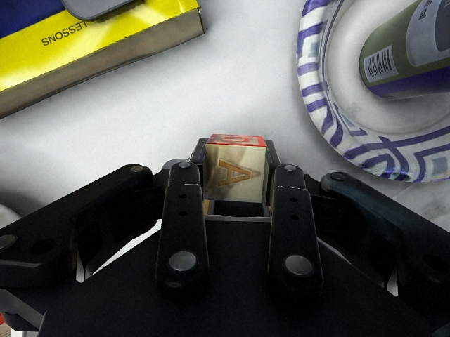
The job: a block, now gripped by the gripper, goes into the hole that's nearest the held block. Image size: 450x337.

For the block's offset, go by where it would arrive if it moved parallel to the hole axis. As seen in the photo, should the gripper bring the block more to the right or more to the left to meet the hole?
It should bring it more to the right.
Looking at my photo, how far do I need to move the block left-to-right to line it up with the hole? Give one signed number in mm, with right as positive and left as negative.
+4.0 mm
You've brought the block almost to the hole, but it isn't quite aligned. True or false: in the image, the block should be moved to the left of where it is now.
False
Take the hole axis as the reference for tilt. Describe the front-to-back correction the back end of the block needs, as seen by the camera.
Leaning toward the camera
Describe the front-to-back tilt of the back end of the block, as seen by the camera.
Leaning away from the camera
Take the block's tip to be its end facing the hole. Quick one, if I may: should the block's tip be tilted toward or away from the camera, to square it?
Away
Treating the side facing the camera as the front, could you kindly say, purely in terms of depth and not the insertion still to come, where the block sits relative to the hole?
Behind it
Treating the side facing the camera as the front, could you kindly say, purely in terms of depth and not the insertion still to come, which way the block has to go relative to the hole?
Toward the front
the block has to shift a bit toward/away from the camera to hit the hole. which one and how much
toward, 2.1 mm
